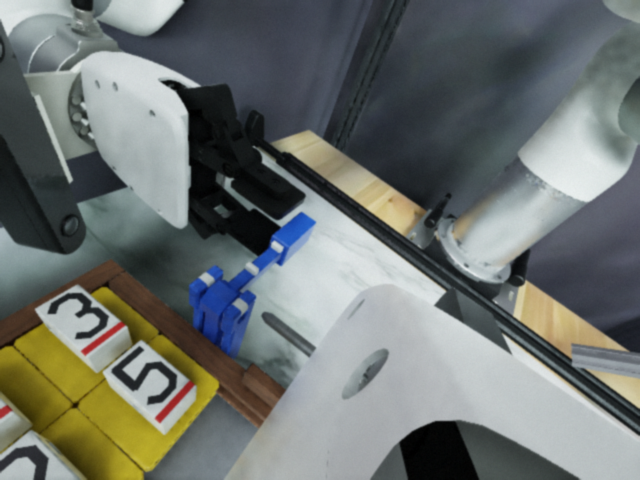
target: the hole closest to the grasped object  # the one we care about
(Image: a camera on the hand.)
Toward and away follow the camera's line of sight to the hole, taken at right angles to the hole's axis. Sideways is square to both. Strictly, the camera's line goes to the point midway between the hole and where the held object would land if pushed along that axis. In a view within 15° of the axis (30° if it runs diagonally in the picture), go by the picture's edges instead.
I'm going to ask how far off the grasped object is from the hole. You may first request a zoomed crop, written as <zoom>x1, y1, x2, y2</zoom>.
<zoom>210, 270, 310, 370</zoom>
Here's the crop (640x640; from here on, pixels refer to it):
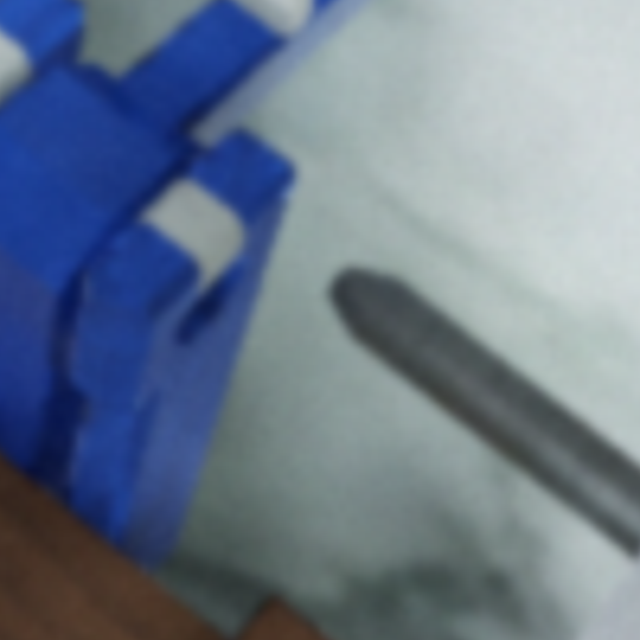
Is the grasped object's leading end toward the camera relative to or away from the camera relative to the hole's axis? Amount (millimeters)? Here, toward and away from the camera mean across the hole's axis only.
Can't tell exactly from this view: probably between 10.0 mm toward and 2.0 mm away. I'd look again from closer, or from another side.
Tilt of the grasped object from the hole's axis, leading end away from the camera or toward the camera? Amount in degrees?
0°
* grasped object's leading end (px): (337, 278)
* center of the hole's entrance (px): (208, 302)
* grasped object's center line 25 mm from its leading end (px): (580, 467)
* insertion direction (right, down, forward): [-0.81, -0.57, 0.16]
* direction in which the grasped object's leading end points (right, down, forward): [-0.81, -0.57, 0.16]
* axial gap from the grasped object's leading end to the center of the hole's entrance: 7.9 mm
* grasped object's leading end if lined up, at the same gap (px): (282, 361)
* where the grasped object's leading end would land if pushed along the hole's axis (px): (263, 220)
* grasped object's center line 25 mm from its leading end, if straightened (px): (580, 468)
